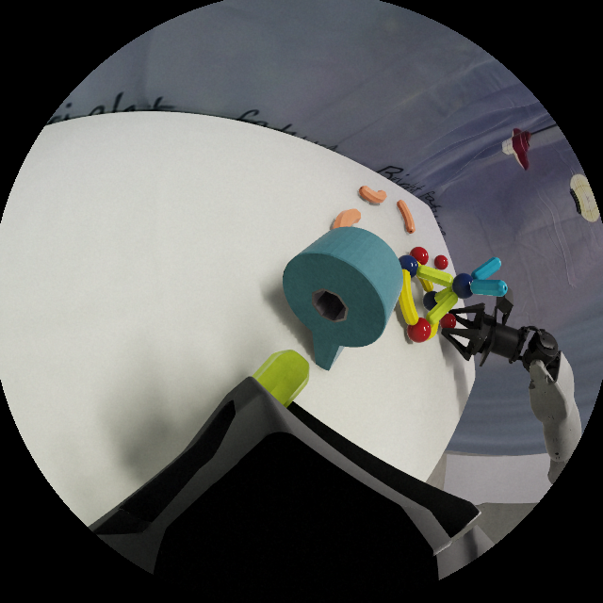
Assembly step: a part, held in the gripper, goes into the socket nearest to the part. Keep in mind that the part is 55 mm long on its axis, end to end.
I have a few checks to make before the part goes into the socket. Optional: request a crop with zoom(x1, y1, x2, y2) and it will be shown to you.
zoom(240, 250, 410, 420)
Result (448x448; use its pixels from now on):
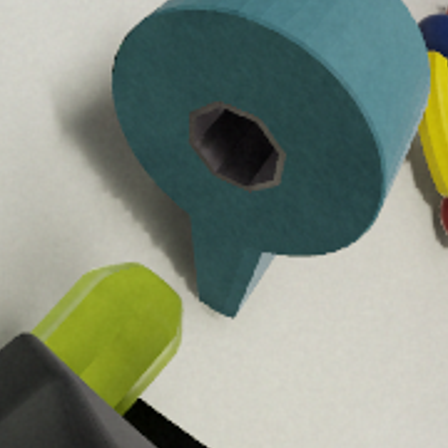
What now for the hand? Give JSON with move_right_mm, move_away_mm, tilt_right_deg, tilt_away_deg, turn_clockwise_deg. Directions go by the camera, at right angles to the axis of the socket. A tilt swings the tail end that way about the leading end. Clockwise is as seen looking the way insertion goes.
{"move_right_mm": -4.3, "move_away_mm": 7.7, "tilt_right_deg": 2, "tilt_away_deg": -15, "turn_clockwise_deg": 0}
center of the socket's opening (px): (234, 148)
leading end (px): (158, 282)
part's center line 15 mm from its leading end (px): (96, 352)
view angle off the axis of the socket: 51°
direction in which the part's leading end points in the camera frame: [0.64, -0.69, 0.35]
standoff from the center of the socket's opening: 3.8 cm
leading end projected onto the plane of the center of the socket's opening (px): (266, 142)
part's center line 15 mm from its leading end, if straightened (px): (101, 351)
